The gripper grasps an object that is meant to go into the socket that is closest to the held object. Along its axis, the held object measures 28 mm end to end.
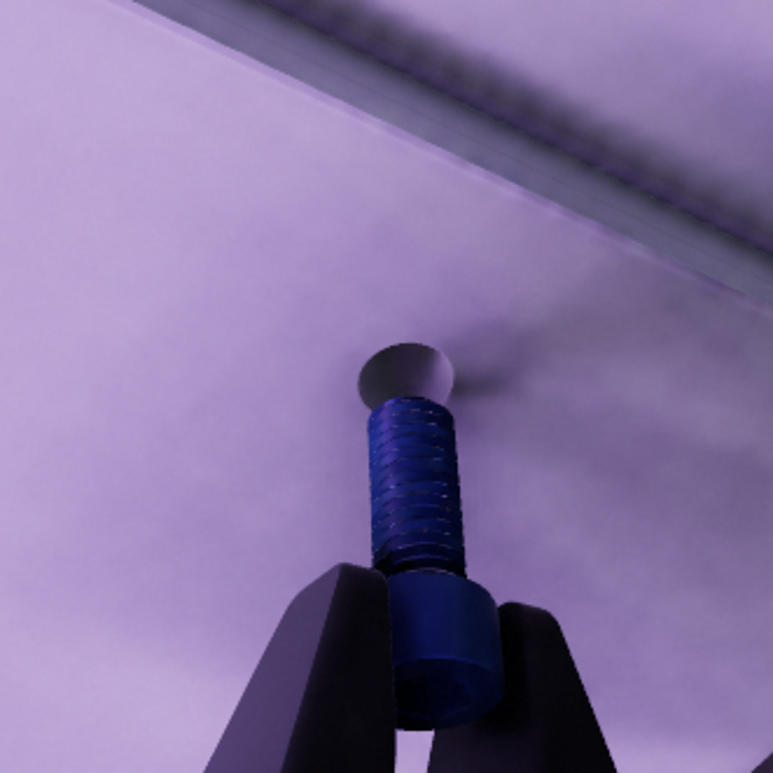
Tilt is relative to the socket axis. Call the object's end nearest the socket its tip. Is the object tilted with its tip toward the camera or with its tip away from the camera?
It's tilted 11.3° with its tip toward the camera.

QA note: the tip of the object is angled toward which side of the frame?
Right

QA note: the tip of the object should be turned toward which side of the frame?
Left

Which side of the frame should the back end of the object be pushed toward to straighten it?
Right
